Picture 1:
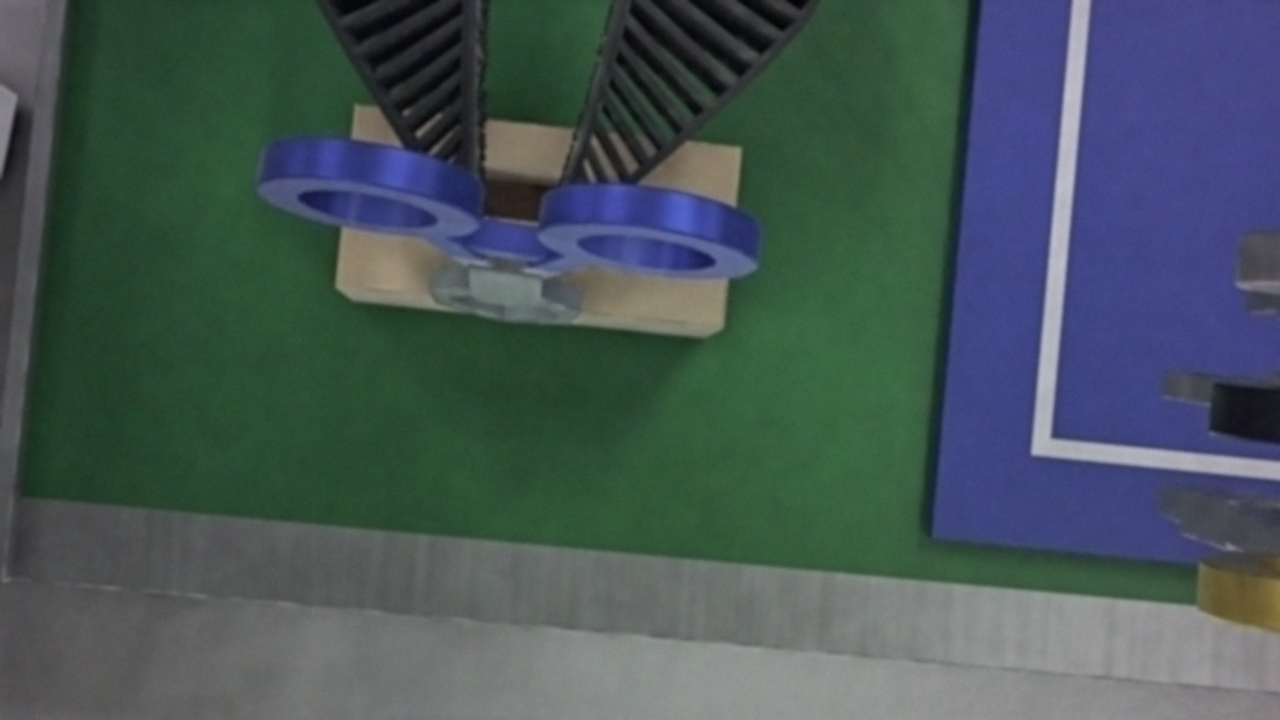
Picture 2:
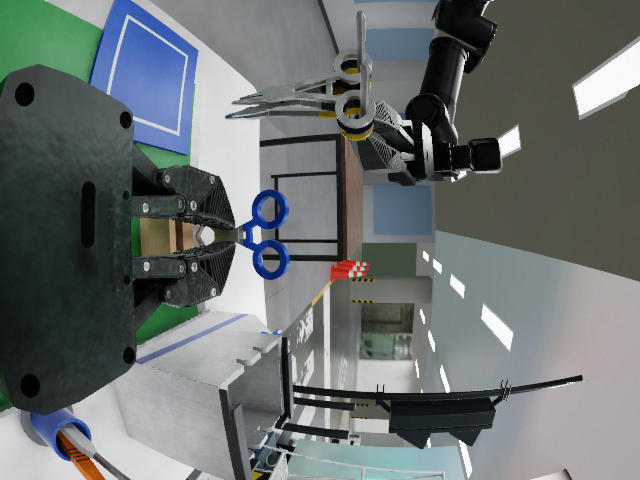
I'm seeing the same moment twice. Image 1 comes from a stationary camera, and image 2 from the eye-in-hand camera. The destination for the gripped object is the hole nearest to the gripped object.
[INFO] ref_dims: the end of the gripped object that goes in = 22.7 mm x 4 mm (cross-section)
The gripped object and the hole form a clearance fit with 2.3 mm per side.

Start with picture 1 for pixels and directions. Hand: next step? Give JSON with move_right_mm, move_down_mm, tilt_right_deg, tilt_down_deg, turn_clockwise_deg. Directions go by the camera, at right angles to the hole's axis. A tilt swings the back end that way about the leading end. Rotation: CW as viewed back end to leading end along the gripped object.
{"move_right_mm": 5.2, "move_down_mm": -18.0, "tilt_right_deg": -1, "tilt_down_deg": 6, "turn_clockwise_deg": -3}
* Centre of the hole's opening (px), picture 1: (539, 195)
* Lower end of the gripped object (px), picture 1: (505, 309)
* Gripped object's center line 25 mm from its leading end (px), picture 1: (507, 279)
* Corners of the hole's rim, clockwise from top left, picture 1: (454, 158), (629, 177), (623, 232), (449, 213)
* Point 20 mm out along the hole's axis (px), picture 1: (540, 179)
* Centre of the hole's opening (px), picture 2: (179, 233)
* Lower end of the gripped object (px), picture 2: (196, 236)
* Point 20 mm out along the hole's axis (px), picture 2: (199, 232)
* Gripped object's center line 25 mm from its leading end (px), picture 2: (220, 235)
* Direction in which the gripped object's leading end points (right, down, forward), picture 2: [-0.94, 0.01, 0.33]
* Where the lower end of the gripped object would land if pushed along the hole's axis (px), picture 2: (194, 236)
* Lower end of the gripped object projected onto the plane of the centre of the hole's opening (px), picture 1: (505, 310)
